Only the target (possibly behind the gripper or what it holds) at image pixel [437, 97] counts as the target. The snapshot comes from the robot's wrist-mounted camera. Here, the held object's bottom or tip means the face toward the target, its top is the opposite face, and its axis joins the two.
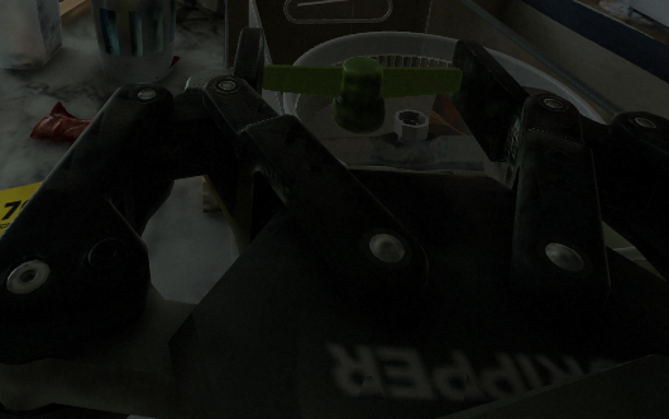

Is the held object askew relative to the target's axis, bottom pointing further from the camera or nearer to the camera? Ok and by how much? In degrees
Further, 2 degrees

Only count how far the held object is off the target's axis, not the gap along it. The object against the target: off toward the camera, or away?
toward the camera

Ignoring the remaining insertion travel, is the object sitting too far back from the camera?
No.
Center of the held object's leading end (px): (357, 120)
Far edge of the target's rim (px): (439, 37)
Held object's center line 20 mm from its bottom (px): (362, 69)

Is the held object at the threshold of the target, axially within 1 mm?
Yes
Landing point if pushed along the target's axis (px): (357, 121)
